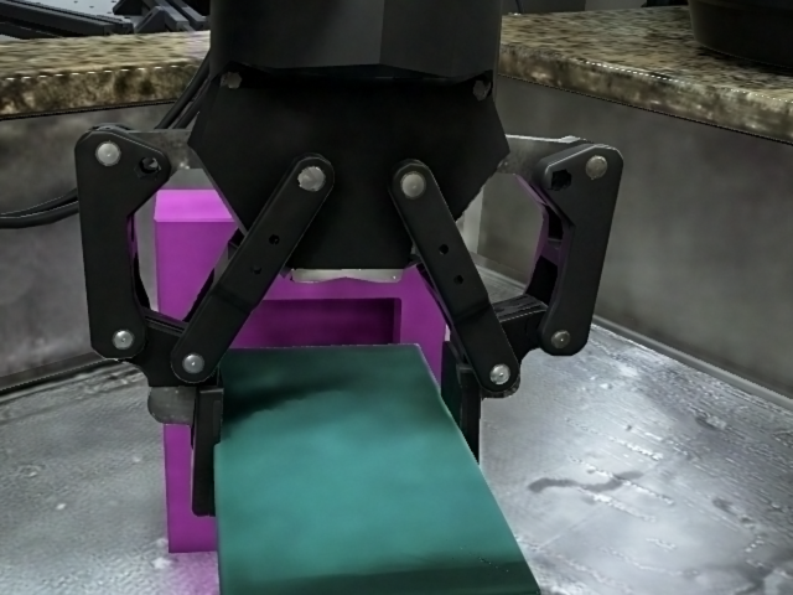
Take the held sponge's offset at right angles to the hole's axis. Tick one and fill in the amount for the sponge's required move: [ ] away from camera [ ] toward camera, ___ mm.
Toward camera, 5.2 mm
